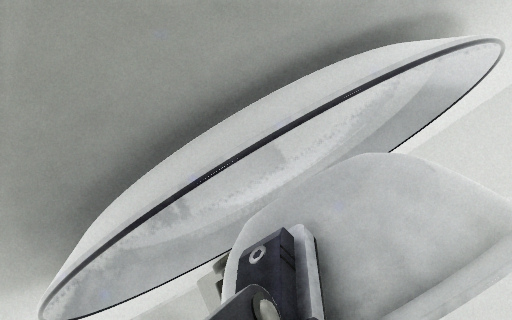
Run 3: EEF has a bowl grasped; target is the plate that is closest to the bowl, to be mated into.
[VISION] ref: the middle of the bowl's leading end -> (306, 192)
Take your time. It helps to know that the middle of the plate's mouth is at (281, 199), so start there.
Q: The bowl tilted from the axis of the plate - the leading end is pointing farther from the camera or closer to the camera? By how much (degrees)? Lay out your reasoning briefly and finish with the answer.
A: If it were straight, the bowl would be seen about 84° from end-on
It's seen about 83° from end-on
Its rear end leans 84 - 83 = 1° closer to the camera, so its leading end points farther from the camera
=> 1° farther
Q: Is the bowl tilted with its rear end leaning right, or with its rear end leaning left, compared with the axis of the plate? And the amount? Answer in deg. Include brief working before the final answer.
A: Leading end at (306, 192)
30 mm back along its center line: (344, 255)
If it were straight, that would be at (345, 255)
The difference has a component of 0.8 px left
At about 2.48 px/mm, that's 0.8 / 2.48 = 0.3 mm
Its rear end leans asin(0.3 / 30) = 1° that way, so its leading end points right
=> 1° left
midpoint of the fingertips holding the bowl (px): (301, 264)
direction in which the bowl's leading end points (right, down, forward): [-0.49, -0.84, 0.24]
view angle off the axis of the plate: 83°
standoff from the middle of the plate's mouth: 2.7 mm
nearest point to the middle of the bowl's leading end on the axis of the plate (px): (284, 205)
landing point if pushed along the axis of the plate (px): (303, 186)
